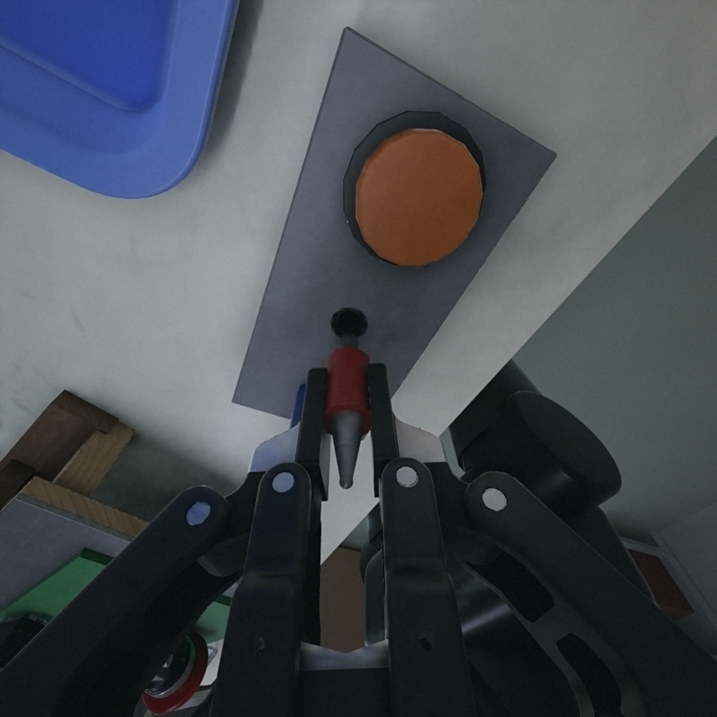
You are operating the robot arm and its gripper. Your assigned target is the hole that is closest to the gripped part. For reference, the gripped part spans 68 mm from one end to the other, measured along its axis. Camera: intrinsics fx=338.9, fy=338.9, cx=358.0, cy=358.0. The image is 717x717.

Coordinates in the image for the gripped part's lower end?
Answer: (348, 337)
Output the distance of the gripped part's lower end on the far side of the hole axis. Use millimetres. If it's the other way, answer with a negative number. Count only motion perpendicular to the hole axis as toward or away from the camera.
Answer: 5.4
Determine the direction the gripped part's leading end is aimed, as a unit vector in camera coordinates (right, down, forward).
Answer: [-0.01, -0.61, 0.79]
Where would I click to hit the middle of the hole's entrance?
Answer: (349, 324)
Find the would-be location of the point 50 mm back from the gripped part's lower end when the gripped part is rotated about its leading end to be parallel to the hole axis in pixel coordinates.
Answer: (345, 430)
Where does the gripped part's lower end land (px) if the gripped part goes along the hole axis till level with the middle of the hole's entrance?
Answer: (349, 335)
